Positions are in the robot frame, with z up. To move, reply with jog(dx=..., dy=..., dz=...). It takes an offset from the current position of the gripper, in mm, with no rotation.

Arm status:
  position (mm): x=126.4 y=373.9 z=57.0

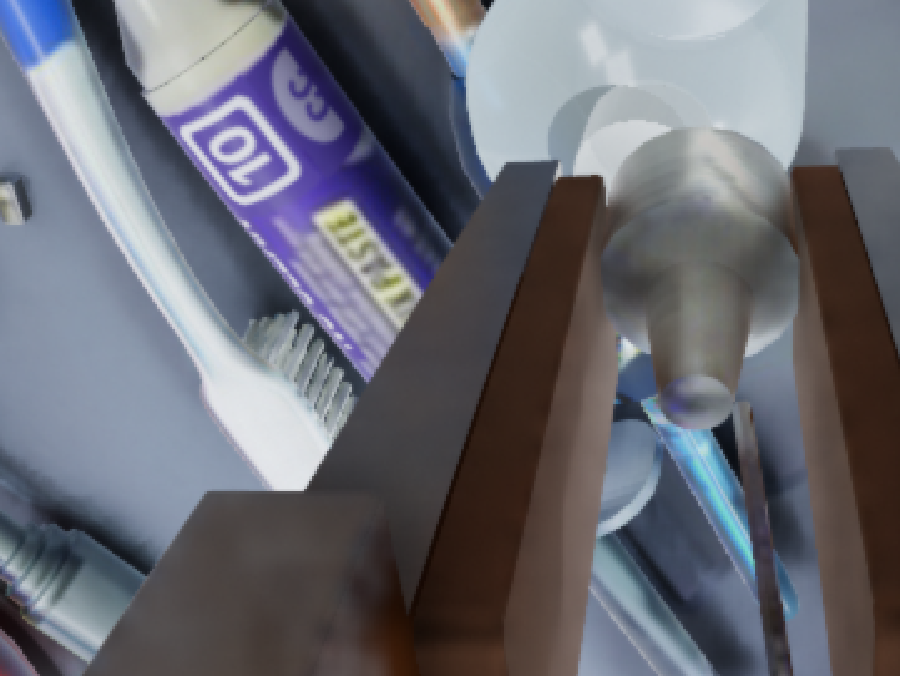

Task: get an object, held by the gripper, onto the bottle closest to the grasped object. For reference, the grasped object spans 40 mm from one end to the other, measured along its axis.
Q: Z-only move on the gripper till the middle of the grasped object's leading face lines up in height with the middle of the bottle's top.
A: jog(dx=0.0, dy=0.0, dz=-3.3)
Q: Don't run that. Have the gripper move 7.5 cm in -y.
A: jog(dx=0.0, dy=-75.0, dz=0.0)
